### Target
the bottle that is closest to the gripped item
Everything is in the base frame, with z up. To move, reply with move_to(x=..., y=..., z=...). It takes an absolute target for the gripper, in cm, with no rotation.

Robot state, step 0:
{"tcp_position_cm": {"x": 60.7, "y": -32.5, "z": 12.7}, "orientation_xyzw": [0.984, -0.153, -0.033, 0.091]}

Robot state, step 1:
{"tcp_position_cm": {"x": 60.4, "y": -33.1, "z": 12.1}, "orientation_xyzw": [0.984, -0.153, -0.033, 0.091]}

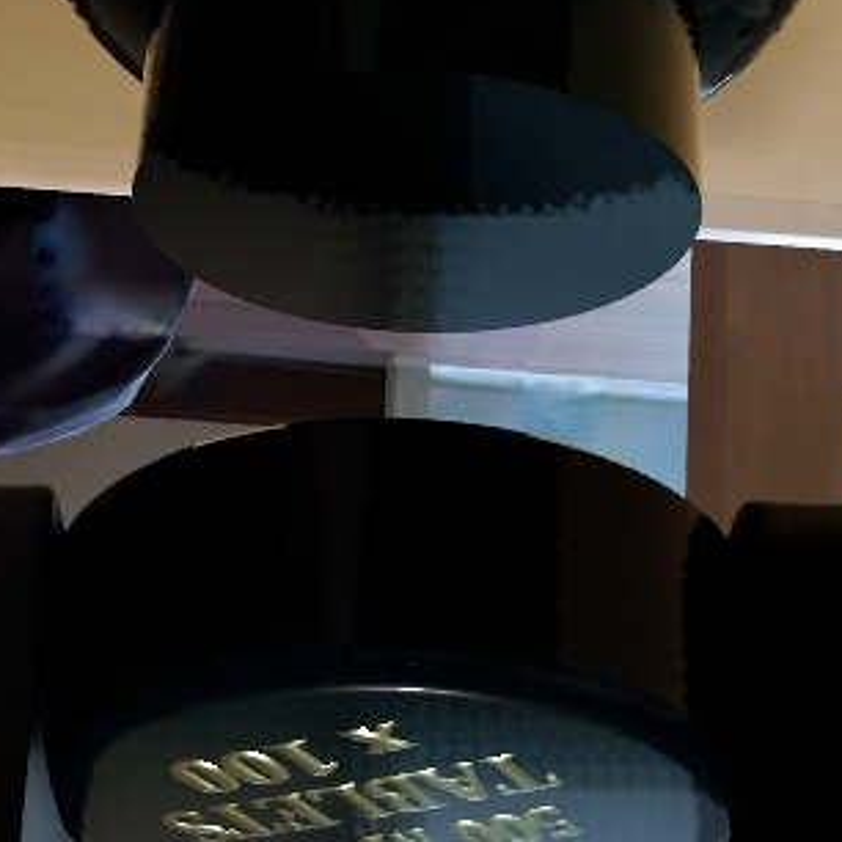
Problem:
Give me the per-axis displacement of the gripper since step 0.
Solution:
{"x": -0.3, "y": -0.6, "z": -0.6}
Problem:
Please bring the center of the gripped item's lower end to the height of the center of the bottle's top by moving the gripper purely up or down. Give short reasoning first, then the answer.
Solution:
Now at {"x": 60.4, "y": -33.1, "z": 12.1}
Move by {"x": 0.0, "y": 0.0, "z": -1.6}
x: 60.4 + 0.0 = 60.4
y: -33.1 + 0.0 = -33.1
z: 12.1 - 1.6 = 10.5
So: move_to(x=60.4, y=-33.1, z=10.5)
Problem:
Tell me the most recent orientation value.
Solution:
[0.984, -0.153, -0.033, 0.091]
